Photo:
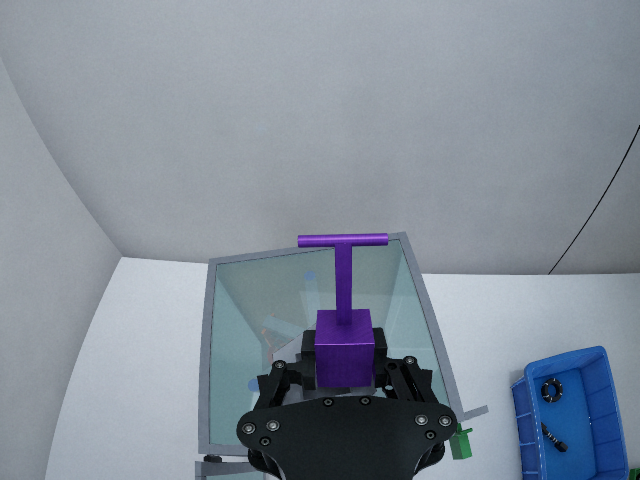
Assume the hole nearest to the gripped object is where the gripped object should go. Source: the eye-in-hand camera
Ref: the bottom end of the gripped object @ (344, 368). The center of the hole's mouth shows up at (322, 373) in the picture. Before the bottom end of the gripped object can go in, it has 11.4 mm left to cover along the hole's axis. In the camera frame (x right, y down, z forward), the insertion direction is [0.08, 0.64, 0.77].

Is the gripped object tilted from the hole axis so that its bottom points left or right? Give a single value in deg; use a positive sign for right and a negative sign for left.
-5
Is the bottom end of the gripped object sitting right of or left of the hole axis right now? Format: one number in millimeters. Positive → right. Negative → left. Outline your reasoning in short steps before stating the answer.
Bottom at (344, 368), hole at (322, 373)
Gap along the axis ≈ 11.4 mm
Pushed straight in, it lands at (344, 373)
Its miss has a component of 21.3 px right
Scale that way ≈ 1.59 px/mm
Offset = 21.3 / 1.59 = 13.4 mm
Answer: 13.4
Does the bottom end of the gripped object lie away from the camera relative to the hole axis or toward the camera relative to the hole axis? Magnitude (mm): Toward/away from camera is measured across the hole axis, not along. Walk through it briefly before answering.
Bottom at (344, 368), hole at (322, 373)
Gap along the axis ≈ 11.4 mm
Pushed straight in, it lands at (344, 373)
Its miss has a component of 3.6 px toward the camera
Scale that way ≈ 1.48 px/mm
Offset = 3.6 / 1.48 = 2.4 mm
Answer: toward, 2.4 mm
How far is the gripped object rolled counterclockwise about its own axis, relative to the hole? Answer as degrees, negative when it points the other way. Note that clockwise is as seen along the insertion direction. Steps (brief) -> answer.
Across its bottom, its midline runs from (318, 368) to (369, 368)
Matched to the hole, that would run from (319, 371) to (368, 365)
So it's rolled about 9° clockwise
Answer: -9
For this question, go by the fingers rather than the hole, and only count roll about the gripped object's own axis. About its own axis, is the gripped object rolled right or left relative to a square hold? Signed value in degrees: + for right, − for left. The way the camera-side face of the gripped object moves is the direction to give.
-1
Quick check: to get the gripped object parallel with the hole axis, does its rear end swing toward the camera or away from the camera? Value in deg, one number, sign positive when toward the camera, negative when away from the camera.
27
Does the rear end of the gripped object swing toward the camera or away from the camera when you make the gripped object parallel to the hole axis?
toward
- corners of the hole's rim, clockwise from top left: (295, 353), (343, 346), (351, 392), (300, 400)
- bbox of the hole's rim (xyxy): [295, 346, 351, 400]
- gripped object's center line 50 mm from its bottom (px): (343, 300)
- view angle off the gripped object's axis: 43 degrees
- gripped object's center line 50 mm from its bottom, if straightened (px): (343, 339)
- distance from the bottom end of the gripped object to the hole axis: 13.6 mm
